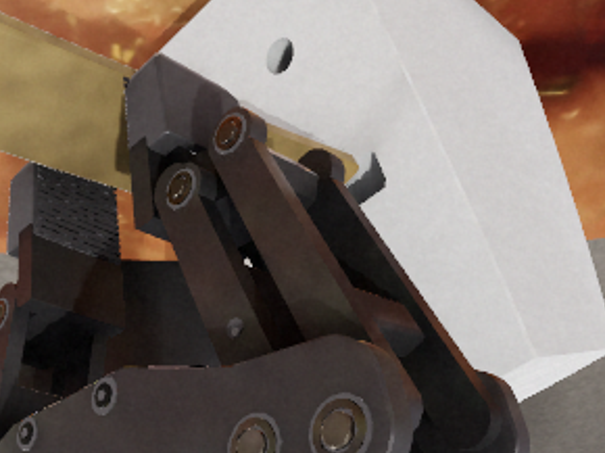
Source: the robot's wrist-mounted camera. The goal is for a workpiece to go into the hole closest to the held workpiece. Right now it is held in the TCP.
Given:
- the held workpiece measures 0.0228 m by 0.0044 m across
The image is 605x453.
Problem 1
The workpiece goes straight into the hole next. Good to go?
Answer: No. Tilt the workpiece's rear end 3.2° toward the bottom of the picture, pivoting on its leading end. Twist it 10.9° clockwise, as seen from its rear end. Move the workpiece 1.8 mm nearer to the camera. Then slide it straight in.

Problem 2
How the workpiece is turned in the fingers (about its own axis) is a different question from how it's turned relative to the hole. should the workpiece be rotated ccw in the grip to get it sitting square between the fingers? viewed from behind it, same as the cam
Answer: no

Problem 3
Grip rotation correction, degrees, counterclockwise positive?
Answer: -9.8°
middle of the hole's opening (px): (333, 201)
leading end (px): (323, 197)
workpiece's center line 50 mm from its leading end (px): (141, 137)
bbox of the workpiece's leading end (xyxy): [286, 156, 361, 236]
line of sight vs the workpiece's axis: 41.2°
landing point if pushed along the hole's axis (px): (327, 198)
